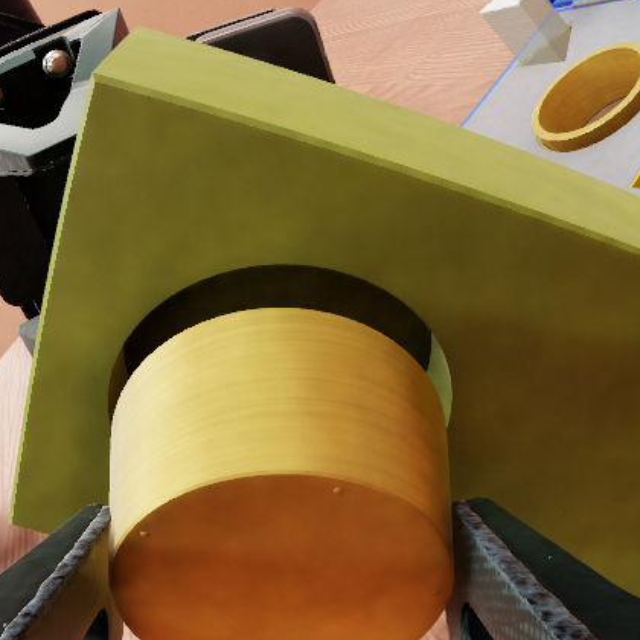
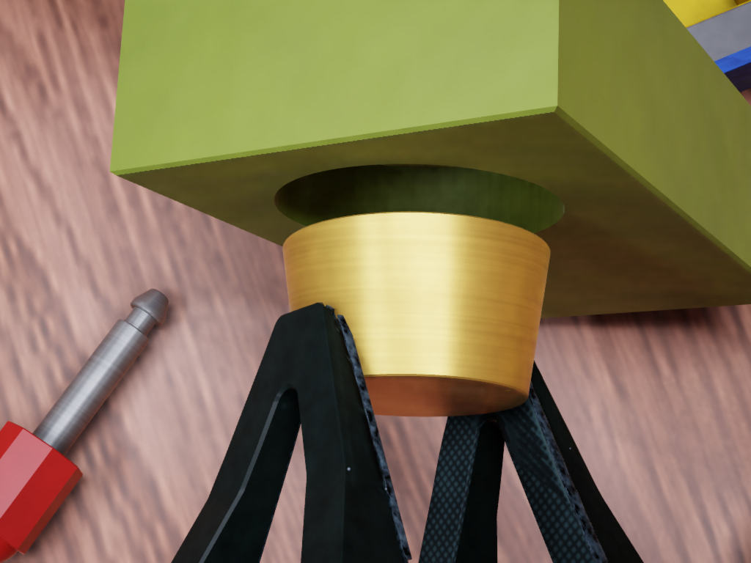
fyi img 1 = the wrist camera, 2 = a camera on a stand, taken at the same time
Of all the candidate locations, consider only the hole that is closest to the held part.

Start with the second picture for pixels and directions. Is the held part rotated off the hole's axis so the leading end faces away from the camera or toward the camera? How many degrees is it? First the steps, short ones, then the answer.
If it were straight, the held part would be seen about 76° from end-on
It's seen about 74° from end-on
Its back end leans 76 - 74 = 2° toward the camera, so its leading end points away from the camera
=> Away, 2°
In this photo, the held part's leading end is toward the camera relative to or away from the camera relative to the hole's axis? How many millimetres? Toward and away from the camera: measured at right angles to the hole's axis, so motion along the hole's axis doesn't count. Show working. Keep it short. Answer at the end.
The second picture: leading end at [416, 251], hole at [418, 208]
The first picture: leading end at [279, 453], hole at [280, 418]
Let g be the gap along the axis, d the offset away from the second picture's camera, and s the offset to the right in the second picture
s ≈ -0.2 mm
In the second picture it looks 8.2 mm out along the axis: 0.96 g + 0.28 d = 8.2
In the first picture it looks -0.4 mm across the axis (right is positive): 0.66 d + 0.75 s = -0.4
Solving: g = 8.7 mm, d = -0.4 mm
=> Toward, 0.4 mm
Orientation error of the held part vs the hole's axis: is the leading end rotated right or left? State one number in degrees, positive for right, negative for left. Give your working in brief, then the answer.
Leading end at [416, 251]
20 mm back along its center line: [414, 354]
If it were straight, that would be at [412, 355]
The difference has a component of 2.0 px right
At about 5.37 px/mm, that's 2.0 / 5.37 = 0.4 mm
Its back end leans asin(0.4 / 20) = 1° that way, so its leading end points left
=> -1
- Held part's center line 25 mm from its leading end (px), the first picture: [281, 579]
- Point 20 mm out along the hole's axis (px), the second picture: [415, 310]
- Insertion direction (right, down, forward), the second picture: [0.04, -0.97, 0.22]
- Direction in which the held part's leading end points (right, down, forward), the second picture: [0.02, -0.97, 0.26]
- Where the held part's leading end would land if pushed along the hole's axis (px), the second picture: [417, 208]
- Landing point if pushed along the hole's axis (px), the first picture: [277, 417]
